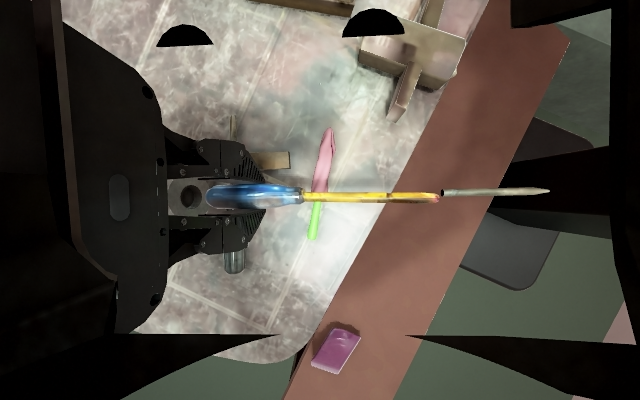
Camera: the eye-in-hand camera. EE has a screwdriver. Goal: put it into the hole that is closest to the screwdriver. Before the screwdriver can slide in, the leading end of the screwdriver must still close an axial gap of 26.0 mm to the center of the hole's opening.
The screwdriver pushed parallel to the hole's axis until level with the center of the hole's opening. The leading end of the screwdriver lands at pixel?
(189, 197)
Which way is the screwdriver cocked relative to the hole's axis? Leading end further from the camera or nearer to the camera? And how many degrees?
9° nearer
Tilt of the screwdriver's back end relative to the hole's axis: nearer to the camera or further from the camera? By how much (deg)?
9° further
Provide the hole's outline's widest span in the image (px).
24
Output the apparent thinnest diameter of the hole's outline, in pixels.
22
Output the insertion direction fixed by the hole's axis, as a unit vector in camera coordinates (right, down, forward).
[-0.96, -0.01, 0.28]
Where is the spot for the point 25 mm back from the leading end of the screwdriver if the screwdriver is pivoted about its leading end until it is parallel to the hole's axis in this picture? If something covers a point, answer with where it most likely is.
(230, 197)
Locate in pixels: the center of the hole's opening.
(191, 197)
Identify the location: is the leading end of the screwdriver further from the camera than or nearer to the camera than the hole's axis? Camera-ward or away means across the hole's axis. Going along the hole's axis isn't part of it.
nearer
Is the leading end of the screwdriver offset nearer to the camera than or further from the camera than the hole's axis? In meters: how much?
0.0030 m nearer
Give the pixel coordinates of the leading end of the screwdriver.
(209, 197)
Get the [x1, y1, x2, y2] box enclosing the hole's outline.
[180, 184, 202, 209]
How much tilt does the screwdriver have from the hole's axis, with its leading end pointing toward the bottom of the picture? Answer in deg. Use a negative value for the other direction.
1
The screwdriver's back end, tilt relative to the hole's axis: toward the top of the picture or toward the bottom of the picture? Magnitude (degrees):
1° up
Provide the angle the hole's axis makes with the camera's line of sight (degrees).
41
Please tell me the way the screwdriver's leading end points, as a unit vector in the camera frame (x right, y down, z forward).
[-0.99, 0.01, 0.13]
